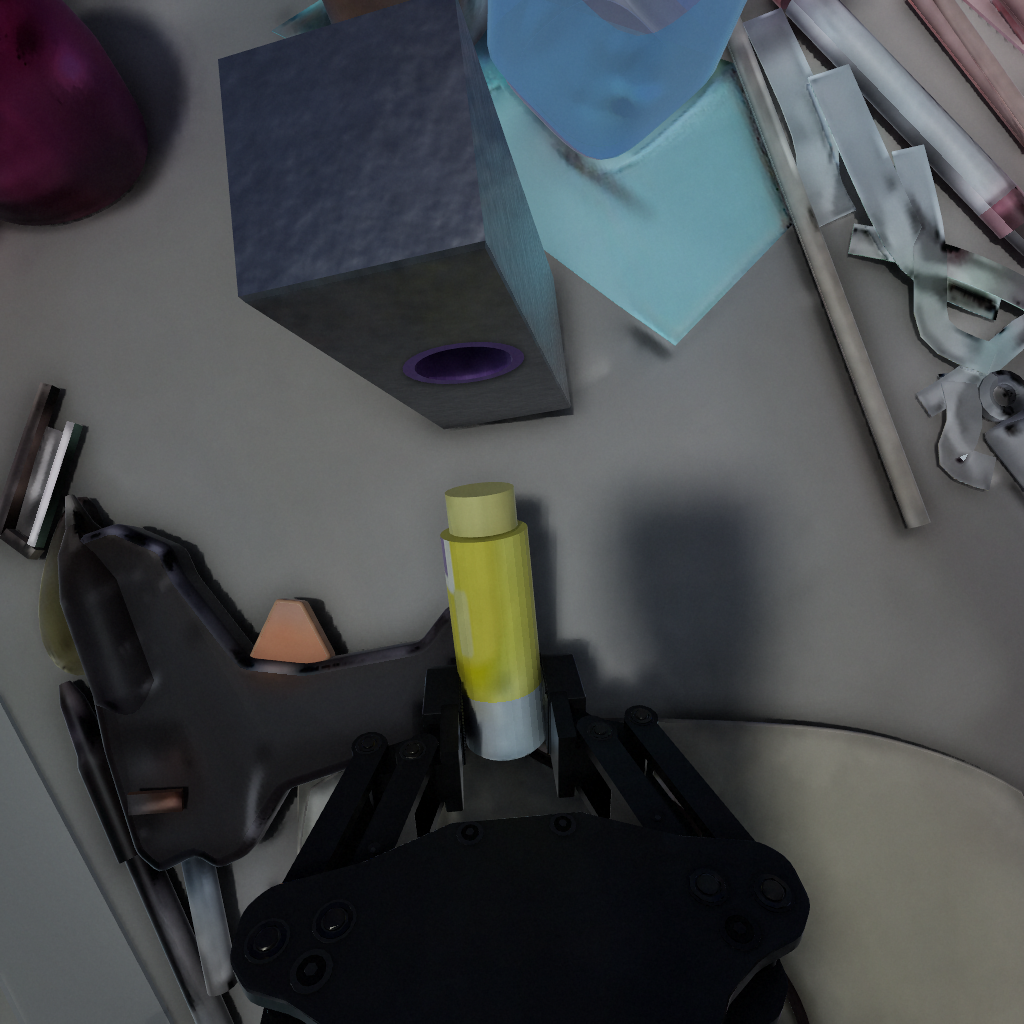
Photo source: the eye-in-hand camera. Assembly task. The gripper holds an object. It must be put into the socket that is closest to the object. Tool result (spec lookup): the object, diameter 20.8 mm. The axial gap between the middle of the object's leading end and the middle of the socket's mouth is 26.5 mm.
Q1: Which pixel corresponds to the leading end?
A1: (479, 489)
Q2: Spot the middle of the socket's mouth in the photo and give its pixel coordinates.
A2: (463, 364)
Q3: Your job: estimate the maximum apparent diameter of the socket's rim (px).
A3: 98 px
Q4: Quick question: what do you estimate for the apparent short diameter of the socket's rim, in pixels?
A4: 32 px
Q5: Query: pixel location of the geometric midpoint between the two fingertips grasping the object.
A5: (500, 675)
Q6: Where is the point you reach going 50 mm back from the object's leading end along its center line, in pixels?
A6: (500, 683)
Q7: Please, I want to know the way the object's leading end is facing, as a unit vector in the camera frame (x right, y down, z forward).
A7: [-0.10, -0.97, -0.23]
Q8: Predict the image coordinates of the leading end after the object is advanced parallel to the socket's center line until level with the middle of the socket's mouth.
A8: (466, 379)
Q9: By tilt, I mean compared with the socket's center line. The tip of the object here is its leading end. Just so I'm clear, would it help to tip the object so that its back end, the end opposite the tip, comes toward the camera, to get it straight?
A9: Yes
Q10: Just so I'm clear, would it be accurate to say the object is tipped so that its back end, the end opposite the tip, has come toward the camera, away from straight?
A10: No
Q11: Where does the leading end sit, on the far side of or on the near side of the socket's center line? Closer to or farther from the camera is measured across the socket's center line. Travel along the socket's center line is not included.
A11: far side
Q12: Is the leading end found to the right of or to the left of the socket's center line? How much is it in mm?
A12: right, 0.1 mm
